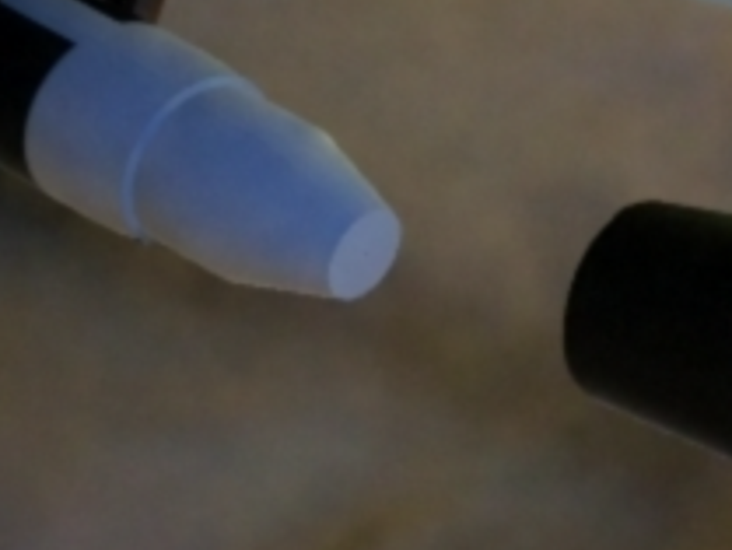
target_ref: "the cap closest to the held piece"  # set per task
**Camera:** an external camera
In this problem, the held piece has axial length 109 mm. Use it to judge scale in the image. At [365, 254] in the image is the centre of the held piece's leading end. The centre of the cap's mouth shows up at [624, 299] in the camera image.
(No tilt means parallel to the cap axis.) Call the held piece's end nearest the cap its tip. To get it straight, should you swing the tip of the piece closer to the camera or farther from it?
closer
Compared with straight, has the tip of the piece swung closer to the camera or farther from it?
farther
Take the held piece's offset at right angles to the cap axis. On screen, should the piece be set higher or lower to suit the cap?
higher
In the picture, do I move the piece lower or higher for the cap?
Move it higher in the picture.
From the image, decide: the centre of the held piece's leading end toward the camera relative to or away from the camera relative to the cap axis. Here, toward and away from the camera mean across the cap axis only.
toward
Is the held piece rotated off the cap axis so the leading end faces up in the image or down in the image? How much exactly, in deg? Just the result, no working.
down, 10°
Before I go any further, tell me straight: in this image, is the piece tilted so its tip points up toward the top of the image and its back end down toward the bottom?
No
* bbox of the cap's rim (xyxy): [565, 206, 679, 391]
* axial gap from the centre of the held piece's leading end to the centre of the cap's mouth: 23.2 mm
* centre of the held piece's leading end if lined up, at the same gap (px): [388, 228]
